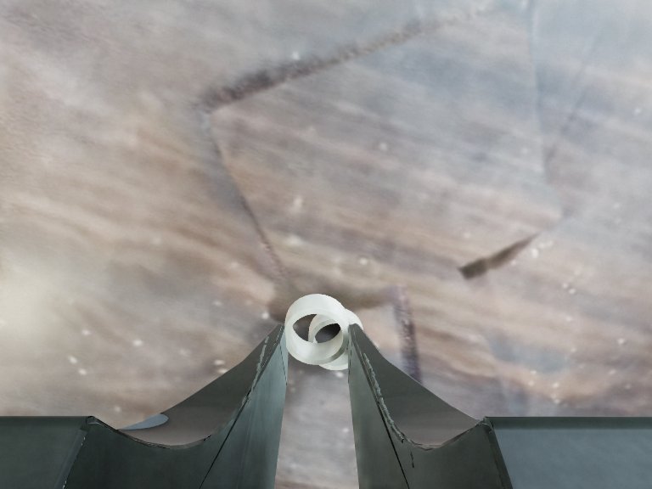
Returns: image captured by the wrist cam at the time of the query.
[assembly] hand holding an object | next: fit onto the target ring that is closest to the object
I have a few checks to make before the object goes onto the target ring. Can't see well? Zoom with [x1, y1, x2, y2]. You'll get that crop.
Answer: [200, 200, 430, 430]
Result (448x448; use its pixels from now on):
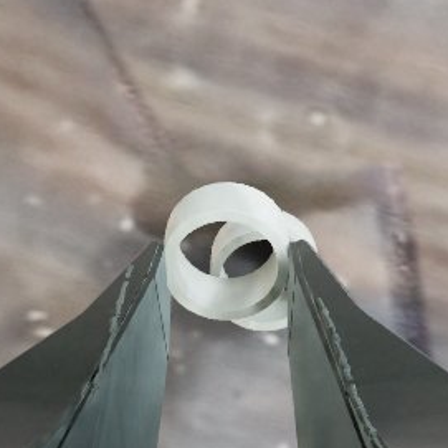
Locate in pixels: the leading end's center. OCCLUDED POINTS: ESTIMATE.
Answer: (227, 236)
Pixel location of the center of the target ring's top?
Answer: (264, 281)
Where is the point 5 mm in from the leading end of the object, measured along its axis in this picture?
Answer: (226, 251)
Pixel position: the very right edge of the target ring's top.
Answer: (321, 282)
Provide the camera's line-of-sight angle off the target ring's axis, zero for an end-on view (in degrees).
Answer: 27.5°
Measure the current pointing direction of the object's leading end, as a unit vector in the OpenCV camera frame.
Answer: [0.01, -0.36, 0.93]
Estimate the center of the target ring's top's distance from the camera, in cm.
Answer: 16.6 cm
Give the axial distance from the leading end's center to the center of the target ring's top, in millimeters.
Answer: 9.6 mm
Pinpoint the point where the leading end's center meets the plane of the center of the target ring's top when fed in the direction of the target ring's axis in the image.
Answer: (228, 214)
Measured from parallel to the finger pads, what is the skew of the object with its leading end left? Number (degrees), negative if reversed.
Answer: 0.0
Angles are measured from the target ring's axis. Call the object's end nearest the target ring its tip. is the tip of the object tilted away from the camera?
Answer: no
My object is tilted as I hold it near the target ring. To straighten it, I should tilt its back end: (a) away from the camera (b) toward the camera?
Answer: b
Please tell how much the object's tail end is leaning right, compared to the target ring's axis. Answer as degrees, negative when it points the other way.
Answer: 0.2
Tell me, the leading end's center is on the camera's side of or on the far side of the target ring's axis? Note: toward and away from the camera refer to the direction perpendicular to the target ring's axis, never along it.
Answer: Camera's side
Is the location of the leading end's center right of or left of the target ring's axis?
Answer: Left
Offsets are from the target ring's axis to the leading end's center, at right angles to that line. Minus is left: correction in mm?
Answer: 6.9 mm
